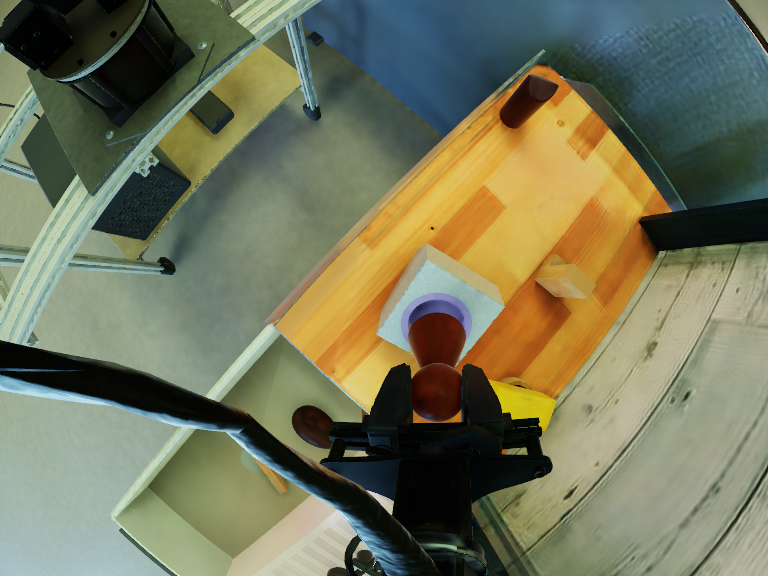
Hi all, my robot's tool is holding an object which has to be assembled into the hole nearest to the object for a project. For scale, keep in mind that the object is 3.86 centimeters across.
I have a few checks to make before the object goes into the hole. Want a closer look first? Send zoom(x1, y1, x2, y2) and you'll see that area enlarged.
zoom(340, 200, 570, 430)
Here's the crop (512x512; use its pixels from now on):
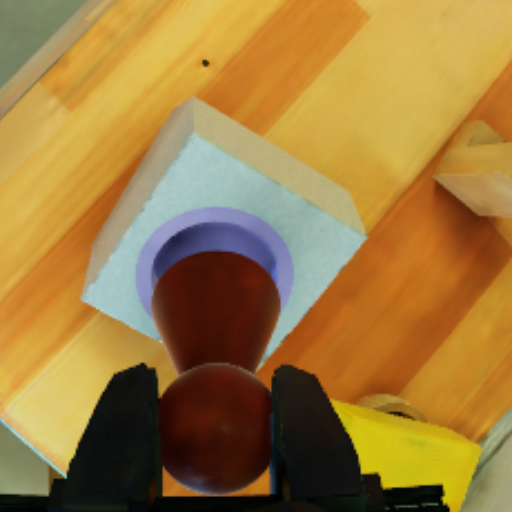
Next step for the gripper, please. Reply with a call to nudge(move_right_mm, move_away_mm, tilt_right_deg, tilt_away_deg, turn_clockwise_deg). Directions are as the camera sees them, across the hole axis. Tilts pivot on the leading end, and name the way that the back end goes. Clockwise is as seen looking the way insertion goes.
nudge(0.0, 3.5, 1, 0, 0)
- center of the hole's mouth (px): [214, 278]
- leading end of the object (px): [215, 305]
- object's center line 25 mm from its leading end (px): [216, 354]
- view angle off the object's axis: 32.0°
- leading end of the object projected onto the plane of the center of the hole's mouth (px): [214, 269]
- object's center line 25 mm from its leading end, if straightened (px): [217, 354]
